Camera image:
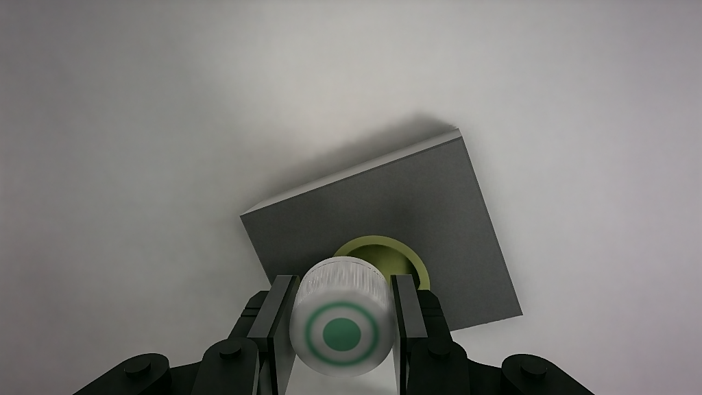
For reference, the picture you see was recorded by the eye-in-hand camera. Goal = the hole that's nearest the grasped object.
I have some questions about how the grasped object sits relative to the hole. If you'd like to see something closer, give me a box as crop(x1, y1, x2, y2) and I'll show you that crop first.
crop(260, 170, 460, 370)
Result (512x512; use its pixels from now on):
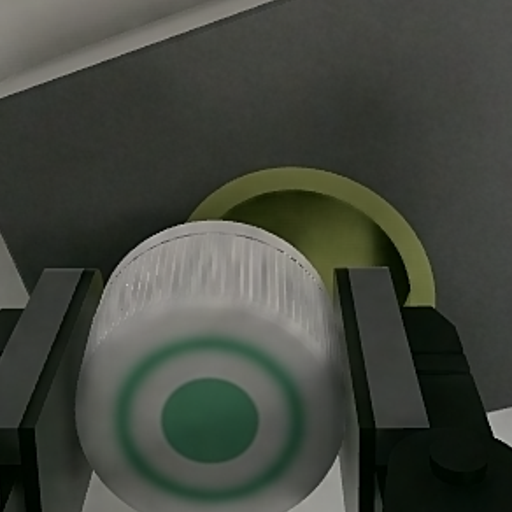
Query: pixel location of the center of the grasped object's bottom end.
(215, 328)
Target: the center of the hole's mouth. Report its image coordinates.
(299, 293)
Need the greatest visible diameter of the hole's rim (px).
223 px
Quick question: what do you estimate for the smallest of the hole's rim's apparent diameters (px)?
198 px
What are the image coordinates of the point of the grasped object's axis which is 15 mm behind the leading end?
(211, 397)
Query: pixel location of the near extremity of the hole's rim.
(336, 197)
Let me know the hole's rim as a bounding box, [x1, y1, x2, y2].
[192, 189, 410, 392]
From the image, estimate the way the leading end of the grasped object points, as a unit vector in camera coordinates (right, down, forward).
[0.02, -0.29, 0.96]
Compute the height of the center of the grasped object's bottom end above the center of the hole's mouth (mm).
21.7 mm
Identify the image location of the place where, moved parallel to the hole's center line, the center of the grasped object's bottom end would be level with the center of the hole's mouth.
(247, 255)
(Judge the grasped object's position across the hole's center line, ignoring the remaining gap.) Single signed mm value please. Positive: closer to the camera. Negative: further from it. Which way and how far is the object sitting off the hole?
2.7
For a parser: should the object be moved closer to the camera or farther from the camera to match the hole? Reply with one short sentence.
It should be moved farther from the camera.
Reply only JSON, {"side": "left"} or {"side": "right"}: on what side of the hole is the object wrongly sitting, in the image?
{"side": "left"}
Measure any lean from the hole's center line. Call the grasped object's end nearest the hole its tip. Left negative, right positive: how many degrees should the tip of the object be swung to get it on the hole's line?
10°
